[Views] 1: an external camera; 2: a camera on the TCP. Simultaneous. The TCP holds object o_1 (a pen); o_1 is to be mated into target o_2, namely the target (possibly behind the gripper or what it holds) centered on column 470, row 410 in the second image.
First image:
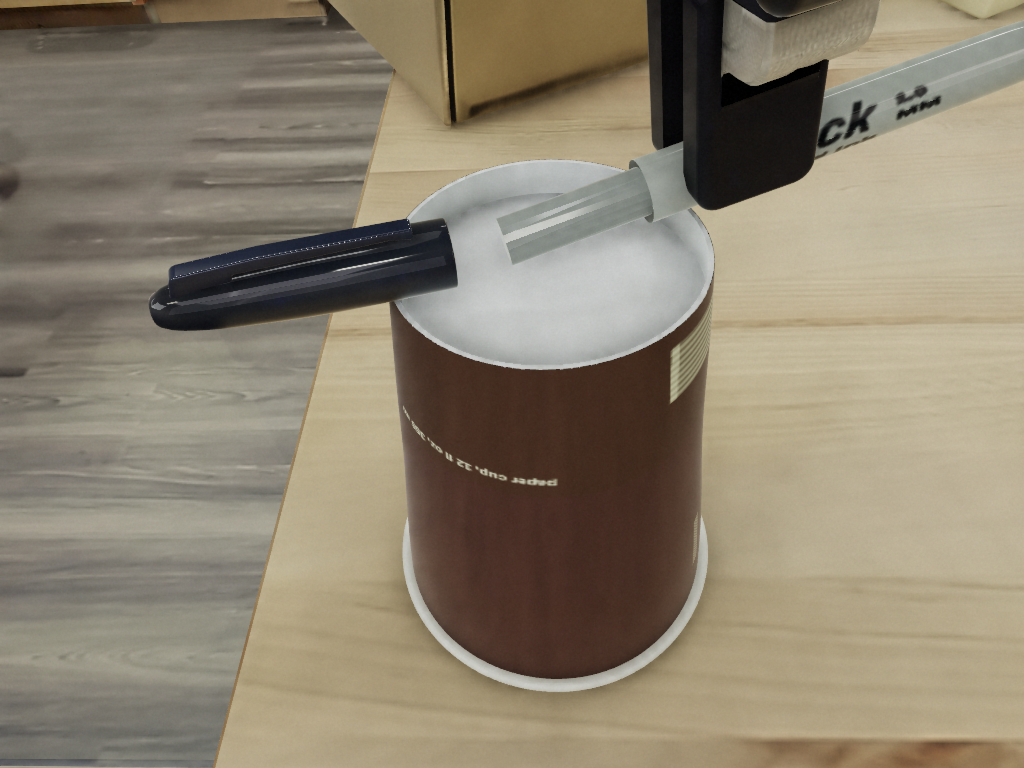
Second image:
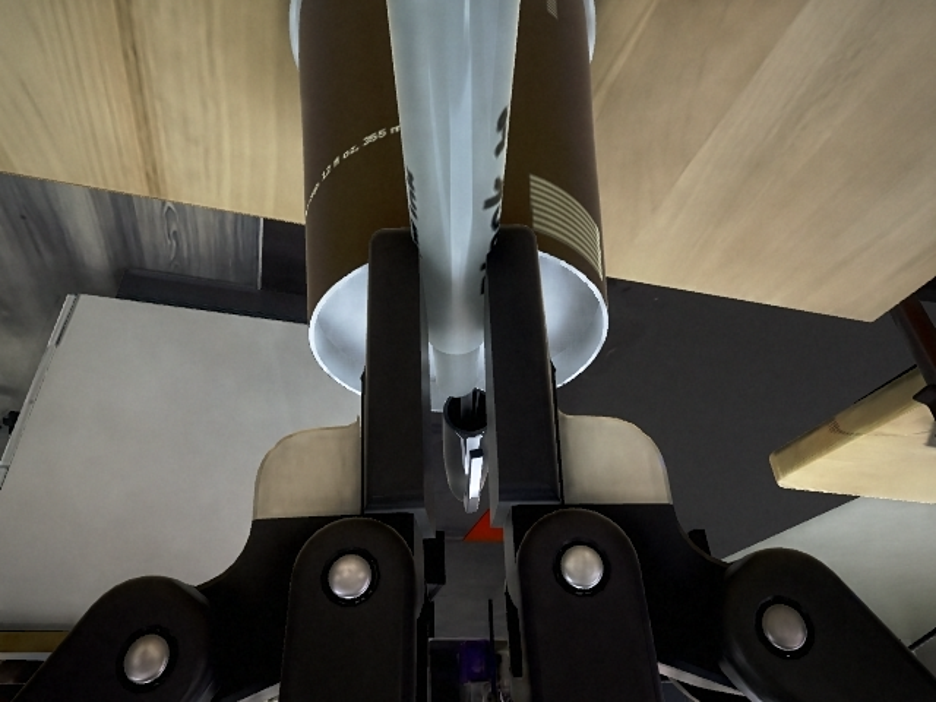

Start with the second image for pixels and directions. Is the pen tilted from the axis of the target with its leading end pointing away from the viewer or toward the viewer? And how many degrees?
away, 10.5°
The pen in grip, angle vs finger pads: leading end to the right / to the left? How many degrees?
left, 0.1°
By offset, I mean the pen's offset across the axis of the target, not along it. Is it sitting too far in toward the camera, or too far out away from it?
Too far out away from it
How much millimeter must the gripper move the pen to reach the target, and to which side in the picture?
3.3 mm to the right
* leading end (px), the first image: (504, 242)
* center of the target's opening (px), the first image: (450, 252)
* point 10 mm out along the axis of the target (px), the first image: (506, 241)
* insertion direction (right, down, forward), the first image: [-0.97, 0.22, -0.12]
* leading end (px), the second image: (456, 377)
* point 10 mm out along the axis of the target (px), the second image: (471, 388)
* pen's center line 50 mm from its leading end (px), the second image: (455, 249)
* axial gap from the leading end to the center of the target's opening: 10.2 mm
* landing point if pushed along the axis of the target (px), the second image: (456, 400)
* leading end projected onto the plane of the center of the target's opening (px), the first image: (449, 253)
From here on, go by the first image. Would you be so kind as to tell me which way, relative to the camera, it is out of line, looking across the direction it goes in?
Away from the camera
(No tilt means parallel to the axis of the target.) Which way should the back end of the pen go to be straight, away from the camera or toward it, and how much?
Away from the camera, 5.6 degrees.
